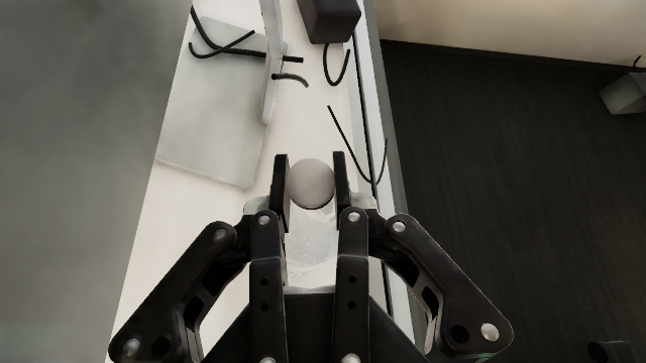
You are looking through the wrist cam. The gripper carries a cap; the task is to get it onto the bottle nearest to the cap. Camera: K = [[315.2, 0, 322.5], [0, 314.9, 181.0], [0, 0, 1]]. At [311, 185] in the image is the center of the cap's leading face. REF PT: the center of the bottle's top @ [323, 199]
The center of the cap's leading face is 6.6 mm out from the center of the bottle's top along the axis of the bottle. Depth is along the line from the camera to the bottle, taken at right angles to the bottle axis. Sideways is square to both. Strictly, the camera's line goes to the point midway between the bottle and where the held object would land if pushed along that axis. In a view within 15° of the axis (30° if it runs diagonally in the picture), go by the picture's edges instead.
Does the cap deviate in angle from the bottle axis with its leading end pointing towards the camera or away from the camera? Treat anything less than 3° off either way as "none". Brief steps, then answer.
Leading end at [311, 185]
10 mm back along its center line: [310, 183]
If it were straight, that would be at [314, 178]
The difference has a component of 5.5 px towards the camera
At about 1.73 px/mm, that's 5.5 / 1.73 = 3.2 mm
Its rear end leans asin(3.2 / 10) = 19° that way, so its leading end points away from the camera
Final answer: away
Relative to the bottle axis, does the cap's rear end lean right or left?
left
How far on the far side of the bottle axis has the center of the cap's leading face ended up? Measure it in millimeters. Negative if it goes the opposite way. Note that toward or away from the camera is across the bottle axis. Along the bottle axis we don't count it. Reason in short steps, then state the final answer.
Leading end at [311, 185], bottle at [323, 199]
Gap along the axis ≈ 6.6 mm
Pushed straight on, it lands at [309, 189]
Its miss has a component of 1.7 px away from the camera
Scale that way ≈ 1.6 px/mm
Offset = 1.7 / 1.6 = 1.1 mm
Final answer: 1.1
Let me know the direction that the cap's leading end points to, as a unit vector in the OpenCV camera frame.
[0.00, 0.13, 0.99]
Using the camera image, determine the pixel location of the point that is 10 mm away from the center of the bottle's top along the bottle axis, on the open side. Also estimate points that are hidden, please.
[327, 193]
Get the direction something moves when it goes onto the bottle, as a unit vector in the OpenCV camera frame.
[-0.21, 0.37, 0.91]
